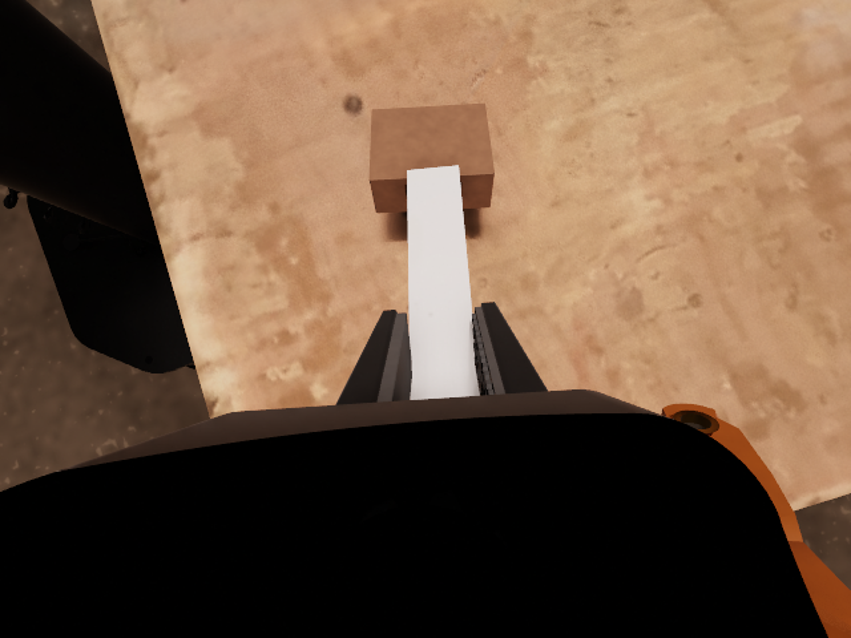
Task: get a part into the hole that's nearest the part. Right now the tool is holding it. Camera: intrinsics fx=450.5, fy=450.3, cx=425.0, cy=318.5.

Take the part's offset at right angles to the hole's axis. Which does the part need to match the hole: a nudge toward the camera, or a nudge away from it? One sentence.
It needs a nudge away from the camera.
